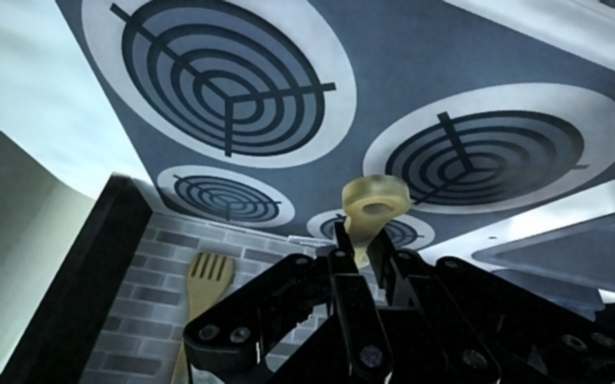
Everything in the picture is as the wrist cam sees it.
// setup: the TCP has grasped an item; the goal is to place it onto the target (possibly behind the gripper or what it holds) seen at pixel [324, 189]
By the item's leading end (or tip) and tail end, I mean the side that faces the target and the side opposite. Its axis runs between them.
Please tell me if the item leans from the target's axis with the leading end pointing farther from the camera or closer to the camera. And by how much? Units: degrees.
0 degrees

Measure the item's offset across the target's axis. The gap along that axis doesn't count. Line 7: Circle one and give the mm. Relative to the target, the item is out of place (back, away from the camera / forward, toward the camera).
Back, away from the camera, 7.7 mm

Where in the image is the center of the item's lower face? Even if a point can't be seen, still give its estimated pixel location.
(355, 236)

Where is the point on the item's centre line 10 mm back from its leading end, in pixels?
(356, 251)

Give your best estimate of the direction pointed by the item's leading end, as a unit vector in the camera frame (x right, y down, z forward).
[0.02, -0.88, 0.47]

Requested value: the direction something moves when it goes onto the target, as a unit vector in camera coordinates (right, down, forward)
[0.14, -0.88, 0.45]

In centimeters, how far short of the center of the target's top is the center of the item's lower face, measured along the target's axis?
2.99 cm

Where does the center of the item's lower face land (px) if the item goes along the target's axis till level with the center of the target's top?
(358, 197)
